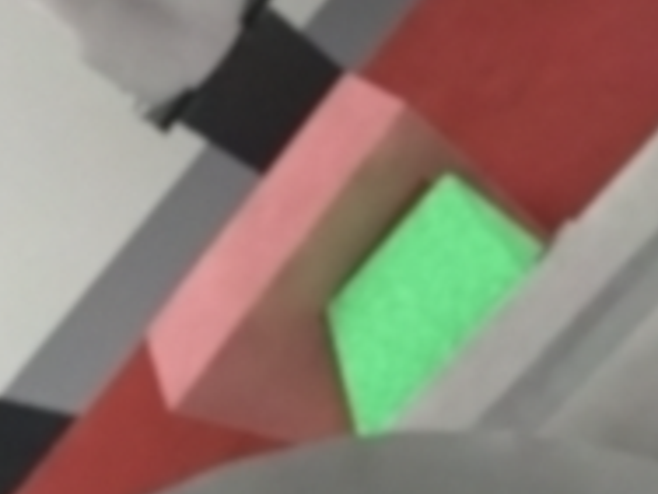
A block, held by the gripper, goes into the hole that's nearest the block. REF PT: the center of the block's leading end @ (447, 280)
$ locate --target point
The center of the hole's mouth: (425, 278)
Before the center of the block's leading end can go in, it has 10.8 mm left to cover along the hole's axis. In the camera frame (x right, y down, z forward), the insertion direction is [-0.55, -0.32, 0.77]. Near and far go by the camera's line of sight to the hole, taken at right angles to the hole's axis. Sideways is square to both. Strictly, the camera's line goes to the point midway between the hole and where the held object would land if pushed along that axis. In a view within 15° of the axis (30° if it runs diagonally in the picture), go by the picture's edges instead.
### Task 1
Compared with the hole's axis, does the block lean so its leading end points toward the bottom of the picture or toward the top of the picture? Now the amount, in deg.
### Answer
13° up
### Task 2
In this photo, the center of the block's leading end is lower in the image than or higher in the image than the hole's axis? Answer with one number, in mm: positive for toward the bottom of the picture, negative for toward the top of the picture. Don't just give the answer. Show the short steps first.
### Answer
Leading end at (447, 280), hole at (425, 278)
Gap along the axis ≈ 10.8 mm
Pushed straight in, it lands at (429, 265)
Its miss has a component of 12.5 px toward the top of the picture
Scale that way ≈ 2.96 px/mm
Offset = 12.5 / 2.96 = 4.2 mm
Final answer: -4.2
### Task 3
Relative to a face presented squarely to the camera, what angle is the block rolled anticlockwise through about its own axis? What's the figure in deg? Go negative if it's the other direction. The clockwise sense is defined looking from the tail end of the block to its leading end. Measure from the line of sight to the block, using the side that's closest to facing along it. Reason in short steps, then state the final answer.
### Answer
Across its leading end, its midline runs from (391, 342) to (505, 217)
Square to the camera, that would run from (372, 326) to (520, 236)
So it's rolled about 21° anticlockwise
Final answer: +21
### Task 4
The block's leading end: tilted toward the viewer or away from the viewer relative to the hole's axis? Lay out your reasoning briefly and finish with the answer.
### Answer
Leading end at (447, 280)
20 mm back along its center line: (470, 320)
If it were straight, that would be at (485, 314)
The difference has a component of 6.3 px toward the viewer
At about 2.08 px/mm, that's 6.3 / 2.08 = 3.0 mm
Its tail end leans asin(3.0 / 20) = 9° that way, so its leading end points away from the viewer
Final answer: away
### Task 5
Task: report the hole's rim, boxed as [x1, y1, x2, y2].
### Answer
[314, 170, 515, 371]
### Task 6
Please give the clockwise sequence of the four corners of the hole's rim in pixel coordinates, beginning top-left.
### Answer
(426, 170), (515, 243), (424, 371), (314, 320)
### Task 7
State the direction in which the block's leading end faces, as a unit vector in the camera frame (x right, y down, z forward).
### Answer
[-0.31, -0.38, 0.87]
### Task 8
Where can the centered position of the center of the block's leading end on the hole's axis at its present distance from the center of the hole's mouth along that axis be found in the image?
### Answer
(443, 294)
